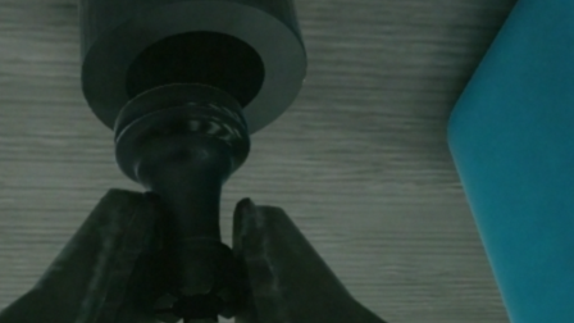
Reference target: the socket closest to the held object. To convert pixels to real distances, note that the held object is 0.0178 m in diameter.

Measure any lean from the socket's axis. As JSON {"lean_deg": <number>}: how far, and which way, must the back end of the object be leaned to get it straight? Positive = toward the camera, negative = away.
{"lean_deg": 3.8}
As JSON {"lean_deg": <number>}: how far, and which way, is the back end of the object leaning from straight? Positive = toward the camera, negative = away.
{"lean_deg": -3.8}
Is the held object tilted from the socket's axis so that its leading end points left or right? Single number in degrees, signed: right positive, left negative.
0.5
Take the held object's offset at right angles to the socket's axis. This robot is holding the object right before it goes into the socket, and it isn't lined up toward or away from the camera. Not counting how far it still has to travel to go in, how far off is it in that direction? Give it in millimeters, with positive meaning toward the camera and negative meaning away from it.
+0.9 mm
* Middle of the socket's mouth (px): (195, 79)
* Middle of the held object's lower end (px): (179, 121)
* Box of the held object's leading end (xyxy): [113, 81, 244, 158]
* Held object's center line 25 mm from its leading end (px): (196, 290)
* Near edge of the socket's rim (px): (190, 31)
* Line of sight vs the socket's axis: 48.6°
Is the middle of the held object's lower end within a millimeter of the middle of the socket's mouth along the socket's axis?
No
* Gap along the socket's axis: 7.7 mm
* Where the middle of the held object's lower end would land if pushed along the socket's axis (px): (174, 78)
